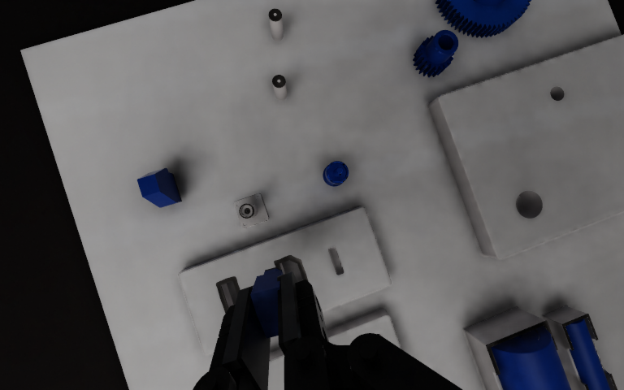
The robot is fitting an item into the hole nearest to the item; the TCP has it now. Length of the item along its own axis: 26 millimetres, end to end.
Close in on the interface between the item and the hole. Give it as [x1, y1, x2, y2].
[210, 230, 310, 330]
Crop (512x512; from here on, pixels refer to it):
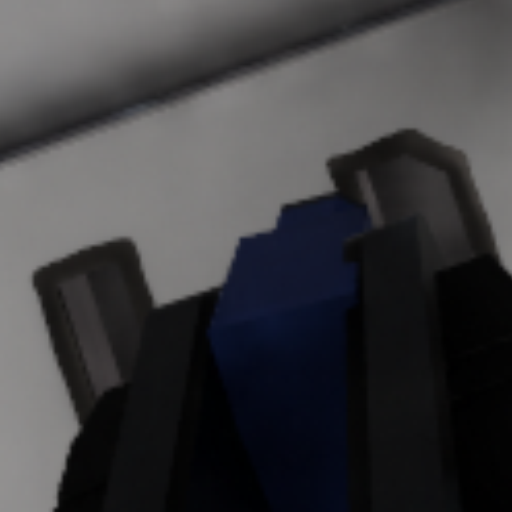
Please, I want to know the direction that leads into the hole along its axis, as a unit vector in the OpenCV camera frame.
[-0.06, 0.05, 1.00]
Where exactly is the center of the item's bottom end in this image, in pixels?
[341, 270]
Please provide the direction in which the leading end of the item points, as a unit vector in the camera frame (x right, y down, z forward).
[-0.05, -0.15, 0.99]
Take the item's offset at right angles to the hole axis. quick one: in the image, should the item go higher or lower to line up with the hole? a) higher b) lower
b
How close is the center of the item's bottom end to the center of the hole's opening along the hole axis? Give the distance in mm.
Can't tell exactly when looking along the axis: about 16 to 34 mm. A look from the side would help.
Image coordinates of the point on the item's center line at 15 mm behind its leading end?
[328, 352]
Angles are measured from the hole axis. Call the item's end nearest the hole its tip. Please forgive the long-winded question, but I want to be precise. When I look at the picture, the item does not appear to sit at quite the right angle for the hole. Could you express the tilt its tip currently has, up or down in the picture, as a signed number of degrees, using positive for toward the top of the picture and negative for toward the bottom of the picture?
+12°
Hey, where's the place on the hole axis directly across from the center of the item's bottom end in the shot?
[417, 289]
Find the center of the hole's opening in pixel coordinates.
[421, 236]
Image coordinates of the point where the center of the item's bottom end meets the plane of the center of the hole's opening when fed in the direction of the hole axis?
[355, 219]
